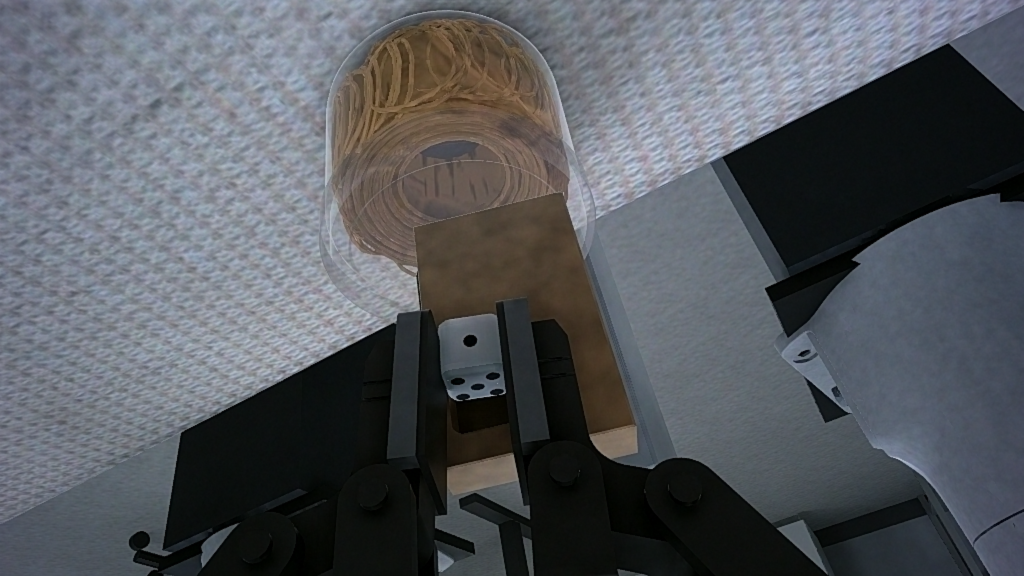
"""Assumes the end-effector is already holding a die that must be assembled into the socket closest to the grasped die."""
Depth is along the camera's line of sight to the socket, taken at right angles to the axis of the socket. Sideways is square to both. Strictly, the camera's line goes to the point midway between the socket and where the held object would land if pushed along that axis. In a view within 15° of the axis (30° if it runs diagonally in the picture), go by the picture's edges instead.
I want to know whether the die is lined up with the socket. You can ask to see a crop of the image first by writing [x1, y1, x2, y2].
[400, 310, 570, 480]
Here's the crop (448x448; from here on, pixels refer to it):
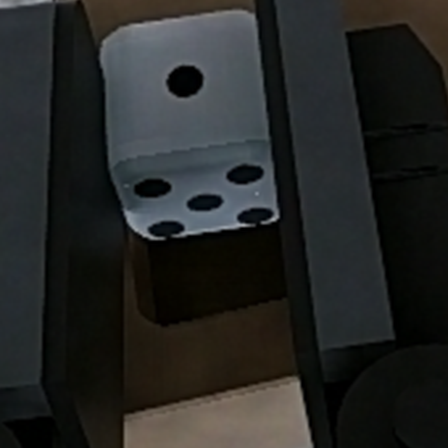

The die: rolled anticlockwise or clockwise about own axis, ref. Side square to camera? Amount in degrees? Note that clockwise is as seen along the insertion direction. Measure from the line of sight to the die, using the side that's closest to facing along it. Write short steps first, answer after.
Across its leading end, its midline runs from (130, 176) to (286, 153)
Square to the camera, that would run from (131, 187) to (284, 143)
So it's rolled about 9° clockwise
Answer: Clockwise, 9 degrees

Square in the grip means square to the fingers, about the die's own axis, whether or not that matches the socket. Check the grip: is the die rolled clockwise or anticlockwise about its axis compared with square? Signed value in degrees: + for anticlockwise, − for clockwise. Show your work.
Across its leading end, its midline runs from (130, 176) to (286, 153)
Square in the fingers, that would run from (130, 175) to (286, 154)
So it's rolled about 1° anticlockwise
Answer: 1

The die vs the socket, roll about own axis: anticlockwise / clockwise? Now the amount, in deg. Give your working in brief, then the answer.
Across its leading end, its midline runs from (130, 176) to (286, 153)
Matched to the socket, that would run from (130, 180) to (286, 149)
So it's rolled about 3° clockwise
Answer: Clockwise, 3 degrees

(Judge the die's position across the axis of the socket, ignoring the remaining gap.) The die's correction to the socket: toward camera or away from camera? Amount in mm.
Toward camera, 3.0 mm.

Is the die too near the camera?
No

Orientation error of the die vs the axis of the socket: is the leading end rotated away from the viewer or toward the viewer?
Away
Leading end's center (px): (208, 165)
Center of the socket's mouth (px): (214, 235)
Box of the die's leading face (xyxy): [125, 85, 296, 249]
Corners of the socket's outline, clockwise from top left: (122, 182), (283, 144), (312, 291), (140, 332)
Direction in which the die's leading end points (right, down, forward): [0.09, 0.57, 0.82]
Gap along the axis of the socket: 6.8 mm
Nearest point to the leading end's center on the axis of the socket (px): (198, 199)
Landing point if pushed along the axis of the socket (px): (223, 201)
